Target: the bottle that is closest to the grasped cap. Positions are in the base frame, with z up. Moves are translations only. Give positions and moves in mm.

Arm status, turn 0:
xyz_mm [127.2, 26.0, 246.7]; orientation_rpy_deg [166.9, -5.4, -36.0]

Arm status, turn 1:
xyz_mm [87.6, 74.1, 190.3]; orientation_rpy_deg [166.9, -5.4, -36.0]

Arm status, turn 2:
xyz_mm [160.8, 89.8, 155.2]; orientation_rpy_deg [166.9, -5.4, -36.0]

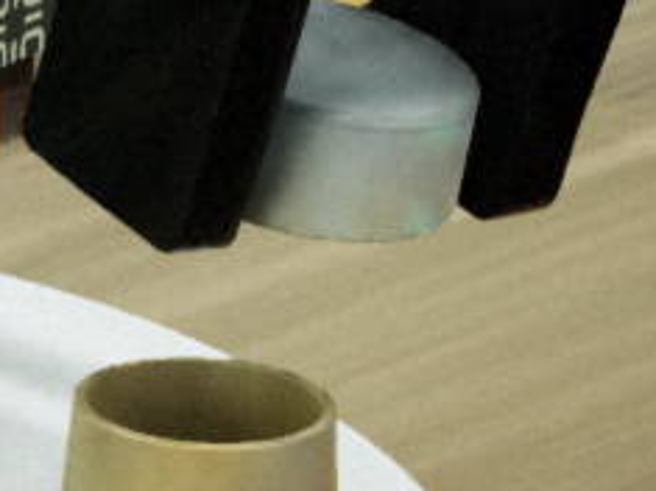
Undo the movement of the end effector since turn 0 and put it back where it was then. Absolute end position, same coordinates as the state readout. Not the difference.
[127.2, 26.0, 246.7]
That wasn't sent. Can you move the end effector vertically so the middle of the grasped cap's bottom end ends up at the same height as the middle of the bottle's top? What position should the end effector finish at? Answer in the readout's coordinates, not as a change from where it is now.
[160.8, 89.8, 137.1]
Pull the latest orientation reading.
[166.9, -5.4, -36.0]
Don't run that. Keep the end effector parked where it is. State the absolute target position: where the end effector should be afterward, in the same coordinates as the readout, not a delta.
[160.8, 89.8, 155.2]
